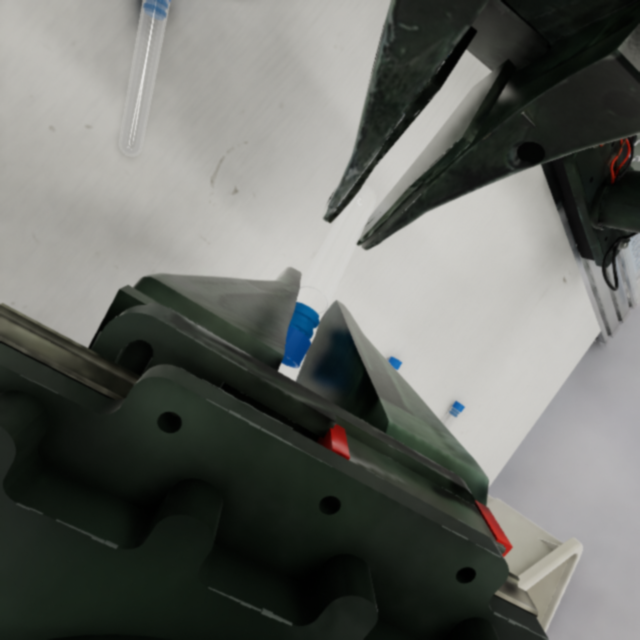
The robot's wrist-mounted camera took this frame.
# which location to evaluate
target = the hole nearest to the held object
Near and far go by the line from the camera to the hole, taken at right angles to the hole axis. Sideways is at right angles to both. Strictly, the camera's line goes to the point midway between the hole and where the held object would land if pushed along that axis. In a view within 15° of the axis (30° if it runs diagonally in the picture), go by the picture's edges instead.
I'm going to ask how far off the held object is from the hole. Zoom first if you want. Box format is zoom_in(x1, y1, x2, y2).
zoom_in(230, 200, 390, 360)
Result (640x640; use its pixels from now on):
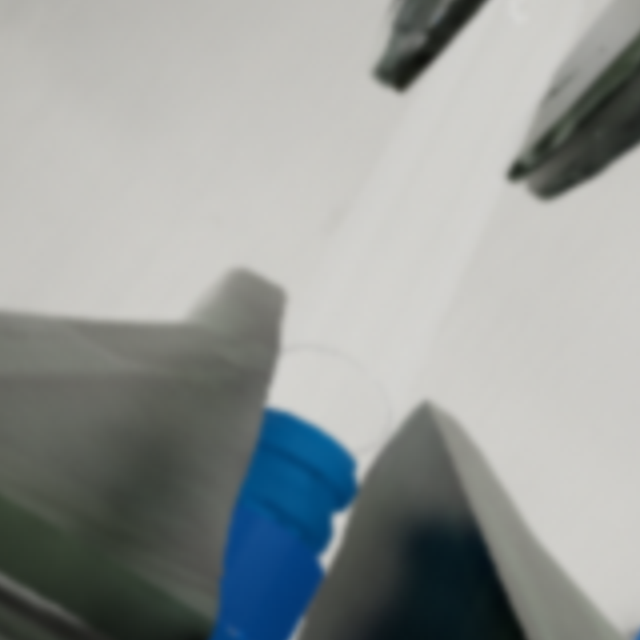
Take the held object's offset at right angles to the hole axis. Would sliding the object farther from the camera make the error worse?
No
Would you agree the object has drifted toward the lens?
Yes
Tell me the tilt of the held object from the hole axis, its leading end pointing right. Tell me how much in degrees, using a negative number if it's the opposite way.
2
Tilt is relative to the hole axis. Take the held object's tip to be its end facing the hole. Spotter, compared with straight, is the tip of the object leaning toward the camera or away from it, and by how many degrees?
Toward the camera, 24°
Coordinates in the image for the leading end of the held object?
(302, 441)
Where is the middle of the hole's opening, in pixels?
(323, 403)
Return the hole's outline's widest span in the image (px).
134 px
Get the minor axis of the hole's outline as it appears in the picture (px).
93 px
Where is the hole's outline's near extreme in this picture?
(346, 359)
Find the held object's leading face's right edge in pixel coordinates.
(365, 475)
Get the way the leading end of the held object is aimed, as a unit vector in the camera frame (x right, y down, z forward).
[0.45, -0.84, 0.31]
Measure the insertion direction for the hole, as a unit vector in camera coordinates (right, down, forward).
[0.31, -0.67, 0.67]
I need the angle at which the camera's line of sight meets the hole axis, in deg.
46 deg
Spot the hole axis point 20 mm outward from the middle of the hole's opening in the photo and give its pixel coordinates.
(237, 569)
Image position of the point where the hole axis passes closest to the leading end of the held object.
(273, 499)
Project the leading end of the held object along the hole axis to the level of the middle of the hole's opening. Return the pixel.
(353, 343)
